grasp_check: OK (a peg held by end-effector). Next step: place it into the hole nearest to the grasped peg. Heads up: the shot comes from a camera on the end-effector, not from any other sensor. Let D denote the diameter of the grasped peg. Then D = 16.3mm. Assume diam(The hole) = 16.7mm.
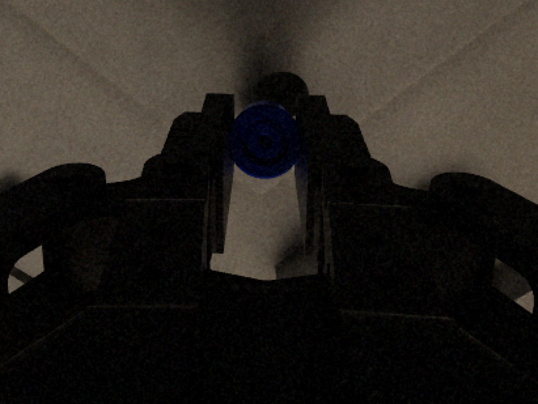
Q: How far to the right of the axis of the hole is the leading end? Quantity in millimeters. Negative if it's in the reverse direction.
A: -5
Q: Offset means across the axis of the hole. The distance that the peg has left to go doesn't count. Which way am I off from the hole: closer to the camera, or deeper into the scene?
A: Deeper into the scene.
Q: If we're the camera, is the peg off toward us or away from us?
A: away from us
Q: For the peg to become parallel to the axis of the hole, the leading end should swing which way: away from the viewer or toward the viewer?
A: Toward
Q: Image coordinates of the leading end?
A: (264, 127)
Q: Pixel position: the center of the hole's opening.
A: (280, 96)
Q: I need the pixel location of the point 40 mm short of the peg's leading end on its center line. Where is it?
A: (264, 138)
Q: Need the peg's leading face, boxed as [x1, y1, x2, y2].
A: [237, 100, 292, 155]
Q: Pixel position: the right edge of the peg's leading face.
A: (292, 125)
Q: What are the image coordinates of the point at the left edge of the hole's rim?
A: (251, 98)
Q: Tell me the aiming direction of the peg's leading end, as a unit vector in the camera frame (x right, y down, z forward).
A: [0.05, 0.07, 1.00]
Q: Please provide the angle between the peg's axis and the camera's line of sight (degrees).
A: 3.5 degrees
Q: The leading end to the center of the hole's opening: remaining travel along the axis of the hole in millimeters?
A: 5 mm
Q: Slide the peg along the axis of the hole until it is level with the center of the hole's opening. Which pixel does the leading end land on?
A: (263, 117)
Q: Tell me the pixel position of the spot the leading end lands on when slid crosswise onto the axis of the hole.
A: (281, 106)
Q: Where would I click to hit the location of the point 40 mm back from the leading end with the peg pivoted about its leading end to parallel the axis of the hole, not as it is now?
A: (272, 228)
